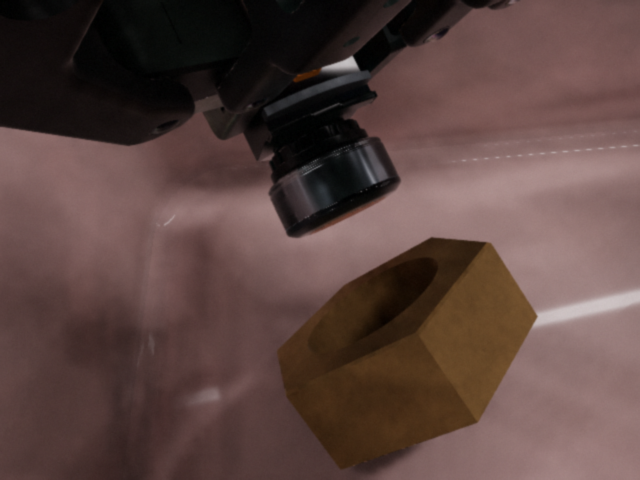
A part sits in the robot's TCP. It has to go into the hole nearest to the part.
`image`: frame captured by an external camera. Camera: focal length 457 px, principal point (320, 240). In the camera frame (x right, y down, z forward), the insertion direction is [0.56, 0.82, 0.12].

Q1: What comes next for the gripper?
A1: Tilt the part's rear end 8° left and 8° towards the camera, pivoting on its leading end. Shift the part 7.9 mm left and 12.6 mm towards the camera. Then slide it straight in.
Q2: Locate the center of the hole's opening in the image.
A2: (370, 302)
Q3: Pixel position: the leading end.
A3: (347, 216)
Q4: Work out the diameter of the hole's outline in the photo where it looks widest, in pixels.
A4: 155
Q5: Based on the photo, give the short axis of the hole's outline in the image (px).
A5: 46
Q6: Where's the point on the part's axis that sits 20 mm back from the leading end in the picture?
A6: (316, 151)
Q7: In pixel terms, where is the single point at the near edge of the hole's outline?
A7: (383, 326)
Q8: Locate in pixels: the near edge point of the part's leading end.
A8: (349, 212)
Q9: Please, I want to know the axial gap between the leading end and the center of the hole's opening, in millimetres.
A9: 20.1
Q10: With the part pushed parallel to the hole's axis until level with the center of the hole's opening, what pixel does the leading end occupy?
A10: (387, 274)
